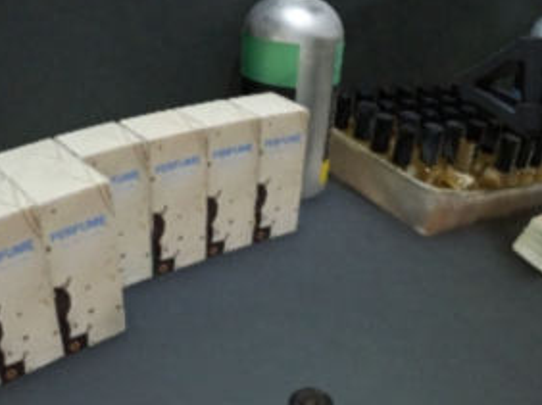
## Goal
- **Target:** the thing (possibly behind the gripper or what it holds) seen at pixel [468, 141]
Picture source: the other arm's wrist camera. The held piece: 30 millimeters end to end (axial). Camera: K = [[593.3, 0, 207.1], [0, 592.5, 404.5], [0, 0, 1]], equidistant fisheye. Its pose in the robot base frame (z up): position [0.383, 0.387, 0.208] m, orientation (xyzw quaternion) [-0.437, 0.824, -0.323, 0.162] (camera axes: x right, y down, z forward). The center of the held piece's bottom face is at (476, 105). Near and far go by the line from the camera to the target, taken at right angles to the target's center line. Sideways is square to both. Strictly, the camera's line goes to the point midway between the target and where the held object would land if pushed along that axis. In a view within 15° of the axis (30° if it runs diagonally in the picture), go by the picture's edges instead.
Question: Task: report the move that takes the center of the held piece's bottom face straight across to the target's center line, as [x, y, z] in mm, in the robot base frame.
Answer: [-0.1, 0.0, 0.0]
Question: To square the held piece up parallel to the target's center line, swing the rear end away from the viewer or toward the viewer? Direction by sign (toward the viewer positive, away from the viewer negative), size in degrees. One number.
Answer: 6.8
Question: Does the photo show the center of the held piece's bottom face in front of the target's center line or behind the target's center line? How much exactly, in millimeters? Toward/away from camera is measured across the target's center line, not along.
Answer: Can't tell exactly from this view: somewhere between 16.0 mm in front and 5.0 mm behind. A closer look or another angle would help.
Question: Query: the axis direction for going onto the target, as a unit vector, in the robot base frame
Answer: [0.00, 0.00, -1.00]
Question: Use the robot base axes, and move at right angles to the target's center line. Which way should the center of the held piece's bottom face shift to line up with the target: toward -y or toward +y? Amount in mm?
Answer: Can't tell exactly from this view: somewhere between 8.0 mm -y and 4.0 mm +y. I'd look again from closer, or from another side.
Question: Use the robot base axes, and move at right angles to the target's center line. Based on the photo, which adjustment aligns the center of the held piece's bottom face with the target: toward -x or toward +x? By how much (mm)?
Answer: -x, 0.1 mm
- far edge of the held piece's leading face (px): (476, 104)
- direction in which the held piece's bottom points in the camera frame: [-0.03, 0.76, 0.65]
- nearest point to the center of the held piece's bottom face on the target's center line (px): (476, 105)
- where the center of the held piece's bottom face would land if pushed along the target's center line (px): (468, 141)
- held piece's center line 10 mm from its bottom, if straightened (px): (479, 93)
